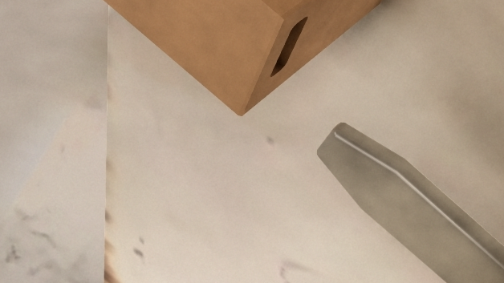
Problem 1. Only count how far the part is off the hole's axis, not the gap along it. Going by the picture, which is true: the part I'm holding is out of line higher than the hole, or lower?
lower

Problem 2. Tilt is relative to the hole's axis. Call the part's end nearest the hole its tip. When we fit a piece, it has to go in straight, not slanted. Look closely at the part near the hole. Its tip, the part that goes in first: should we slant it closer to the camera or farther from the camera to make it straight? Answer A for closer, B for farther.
B

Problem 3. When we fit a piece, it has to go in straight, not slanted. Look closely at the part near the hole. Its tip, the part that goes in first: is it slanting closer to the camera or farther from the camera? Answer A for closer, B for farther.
A

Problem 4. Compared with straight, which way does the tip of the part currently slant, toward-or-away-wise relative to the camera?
Toward the camera

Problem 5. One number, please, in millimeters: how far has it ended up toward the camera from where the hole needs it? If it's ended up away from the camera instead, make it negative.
+3.1 mm

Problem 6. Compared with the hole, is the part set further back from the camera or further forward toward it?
Further forward
